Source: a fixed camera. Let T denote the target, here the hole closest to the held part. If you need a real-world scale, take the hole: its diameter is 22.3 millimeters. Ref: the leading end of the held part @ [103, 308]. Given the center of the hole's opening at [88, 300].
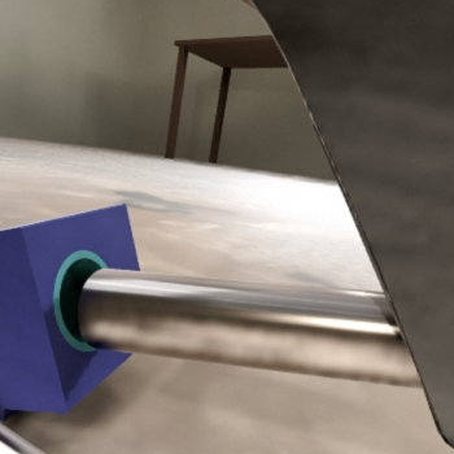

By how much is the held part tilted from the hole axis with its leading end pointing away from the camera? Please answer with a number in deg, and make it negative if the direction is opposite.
2
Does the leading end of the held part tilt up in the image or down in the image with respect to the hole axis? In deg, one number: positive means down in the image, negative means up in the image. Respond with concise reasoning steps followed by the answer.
Leading end at [103, 308]
50 mm back along its center line: [302, 328]
If it were straight, that would be at [302, 295]
The difference has a component of 33.2 px down in the image
At about 5.01 px/mm, that's 33.2 / 5.01 = 6.6 mm
Its rear end leans asin(6.6 / 50) = 8° that way, so its leading end points up in the image
Answer: -8
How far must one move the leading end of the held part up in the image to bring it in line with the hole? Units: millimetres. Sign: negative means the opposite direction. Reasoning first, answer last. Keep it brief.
Leading end at [103, 308], hole at [88, 300]
Gap along the axis ≈ 4.0 mm
Pushed straight in, it lands at [90, 309]
Its miss has a component of 9.1 px down in the image
Scale that way ≈ 3.8 px/mm
Offset = 9.1 / 3.8 = 2.4 mm
Answer: 2.4
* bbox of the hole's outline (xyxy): [59, 258, 112, 343]
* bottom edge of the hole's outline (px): [90, 343]
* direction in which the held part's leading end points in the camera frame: [-0.86, -0.01, 0.51]
